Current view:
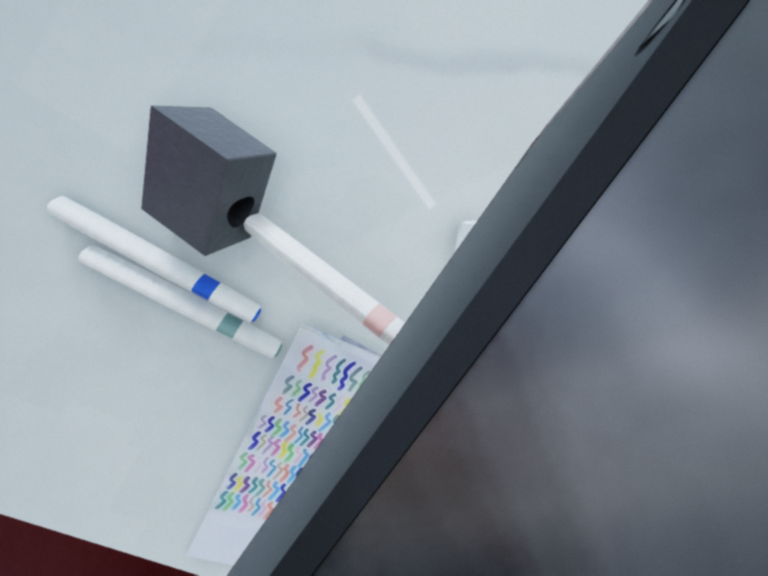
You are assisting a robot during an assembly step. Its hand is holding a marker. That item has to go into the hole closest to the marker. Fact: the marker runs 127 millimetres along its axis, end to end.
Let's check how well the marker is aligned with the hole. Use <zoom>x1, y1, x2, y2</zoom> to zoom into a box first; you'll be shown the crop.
<zoom>190, 120, 340, 270</zoom>
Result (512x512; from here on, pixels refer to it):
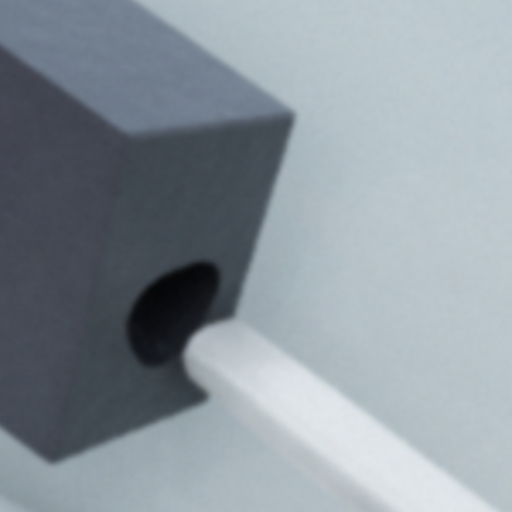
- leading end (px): (209, 347)
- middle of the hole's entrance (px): (173, 313)
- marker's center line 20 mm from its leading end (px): (299, 417)
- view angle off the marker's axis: 56 deg
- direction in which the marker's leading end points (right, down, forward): [-0.78, -0.59, 0.20]
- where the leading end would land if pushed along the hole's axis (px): (203, 343)
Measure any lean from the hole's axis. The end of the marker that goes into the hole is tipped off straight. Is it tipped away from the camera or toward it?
away
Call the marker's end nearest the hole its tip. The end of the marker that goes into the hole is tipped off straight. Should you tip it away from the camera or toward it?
toward
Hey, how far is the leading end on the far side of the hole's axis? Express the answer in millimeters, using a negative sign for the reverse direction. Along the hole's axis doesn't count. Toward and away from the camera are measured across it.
12.8
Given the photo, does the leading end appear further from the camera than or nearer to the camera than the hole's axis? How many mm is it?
12.8 mm further
